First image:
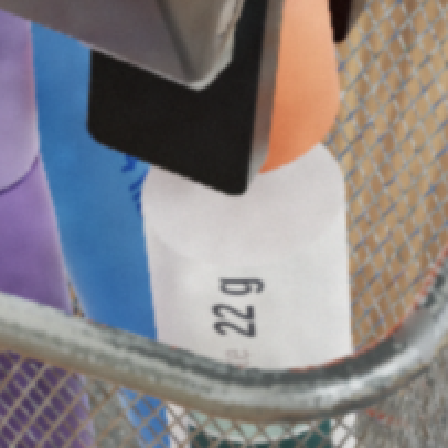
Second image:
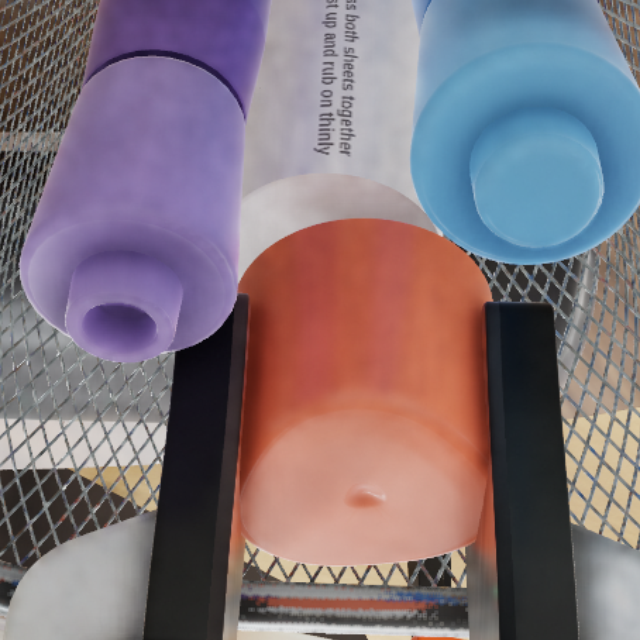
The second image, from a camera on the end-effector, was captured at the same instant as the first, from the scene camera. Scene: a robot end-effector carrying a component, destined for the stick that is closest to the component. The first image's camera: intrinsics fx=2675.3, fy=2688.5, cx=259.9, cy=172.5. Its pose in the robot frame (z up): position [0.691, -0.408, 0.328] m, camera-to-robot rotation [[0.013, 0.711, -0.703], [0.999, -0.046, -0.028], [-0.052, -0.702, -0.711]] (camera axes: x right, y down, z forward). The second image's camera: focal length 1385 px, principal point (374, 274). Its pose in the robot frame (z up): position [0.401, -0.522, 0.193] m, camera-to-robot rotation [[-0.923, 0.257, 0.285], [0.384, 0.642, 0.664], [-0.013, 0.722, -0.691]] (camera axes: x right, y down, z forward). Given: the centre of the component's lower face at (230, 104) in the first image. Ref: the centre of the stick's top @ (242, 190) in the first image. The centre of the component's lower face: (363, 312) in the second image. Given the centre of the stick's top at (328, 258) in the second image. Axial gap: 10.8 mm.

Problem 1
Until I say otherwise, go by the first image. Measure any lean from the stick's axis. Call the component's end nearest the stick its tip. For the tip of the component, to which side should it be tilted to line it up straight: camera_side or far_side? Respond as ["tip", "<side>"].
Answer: ["tip", "far_side"]
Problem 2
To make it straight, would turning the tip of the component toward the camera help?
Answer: No
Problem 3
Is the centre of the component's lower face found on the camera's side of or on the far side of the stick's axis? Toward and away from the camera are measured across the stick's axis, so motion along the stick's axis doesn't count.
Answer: far side
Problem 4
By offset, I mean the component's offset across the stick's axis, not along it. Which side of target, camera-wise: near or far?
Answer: Far.
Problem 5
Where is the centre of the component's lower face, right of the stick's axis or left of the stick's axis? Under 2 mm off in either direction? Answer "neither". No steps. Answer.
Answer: neither
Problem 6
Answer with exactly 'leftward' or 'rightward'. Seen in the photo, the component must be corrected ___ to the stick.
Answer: rightward
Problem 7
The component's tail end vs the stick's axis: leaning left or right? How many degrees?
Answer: 1° left
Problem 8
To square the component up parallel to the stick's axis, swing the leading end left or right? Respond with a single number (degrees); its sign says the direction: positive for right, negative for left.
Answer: -1
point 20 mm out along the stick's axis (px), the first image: (233, 77)
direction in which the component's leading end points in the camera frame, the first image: [0.08, 0.73, 0.68]
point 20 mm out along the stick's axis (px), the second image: (321, 395)
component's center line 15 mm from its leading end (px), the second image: (364, 420)
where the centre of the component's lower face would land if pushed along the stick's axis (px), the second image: (364, 242)
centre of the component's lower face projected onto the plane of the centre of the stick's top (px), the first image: (235, 164)
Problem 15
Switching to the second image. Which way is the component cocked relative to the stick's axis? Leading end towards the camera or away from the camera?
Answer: away
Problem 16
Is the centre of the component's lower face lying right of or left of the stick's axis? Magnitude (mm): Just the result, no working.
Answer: 4.0 mm right
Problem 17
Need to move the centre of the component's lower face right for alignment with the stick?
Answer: no
